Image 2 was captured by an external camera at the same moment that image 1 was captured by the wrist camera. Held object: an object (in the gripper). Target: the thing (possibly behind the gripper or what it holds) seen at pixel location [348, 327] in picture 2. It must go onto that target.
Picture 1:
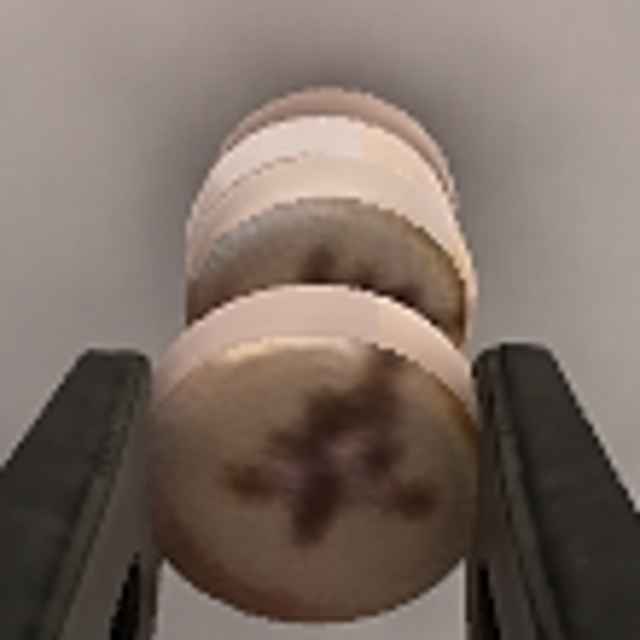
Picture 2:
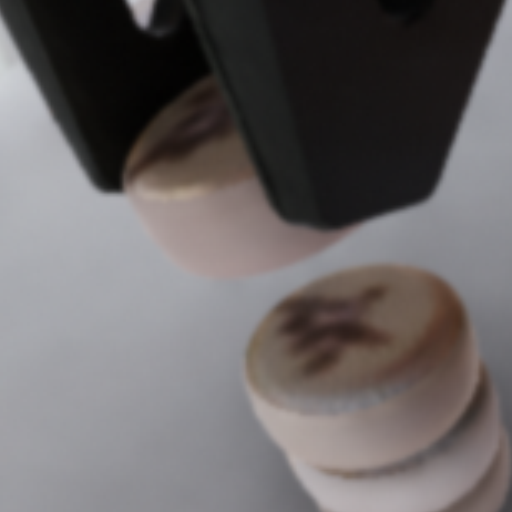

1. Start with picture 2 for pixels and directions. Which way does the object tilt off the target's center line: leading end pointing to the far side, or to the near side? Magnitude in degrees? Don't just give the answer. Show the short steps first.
If it were straight, the object would be seen about 64° from end-on
It's seen about 60° from end-on
Its rear end leans 64 - 60 = 4° to the near side, so its leading end points to the far side
Final answer: far side, 4°
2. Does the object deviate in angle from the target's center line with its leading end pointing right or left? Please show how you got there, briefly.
Leading end at (290,189)
10 mm back along its center line: (245,102)
If it were straight, that would be at (256,94)
The difference has a component of 13.3 px left
At about 11.42 px/mm, that's 13.3 / 11.42 = 1.2 mm
Its rear end leans asin(1.2 / 10) = 7° that way, so its leading end points right
Final answer: right
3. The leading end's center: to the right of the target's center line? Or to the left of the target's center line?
left
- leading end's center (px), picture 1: (314,429)
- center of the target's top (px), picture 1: (328,322)
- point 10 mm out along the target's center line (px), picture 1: (325,383)
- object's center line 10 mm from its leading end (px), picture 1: (311,493)
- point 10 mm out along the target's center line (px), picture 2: (322,254)
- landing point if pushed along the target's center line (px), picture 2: (344,337)
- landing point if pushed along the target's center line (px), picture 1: (320,307)
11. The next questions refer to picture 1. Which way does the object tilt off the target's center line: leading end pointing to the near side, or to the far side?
far side
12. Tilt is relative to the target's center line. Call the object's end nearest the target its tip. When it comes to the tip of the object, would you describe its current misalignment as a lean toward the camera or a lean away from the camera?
Away
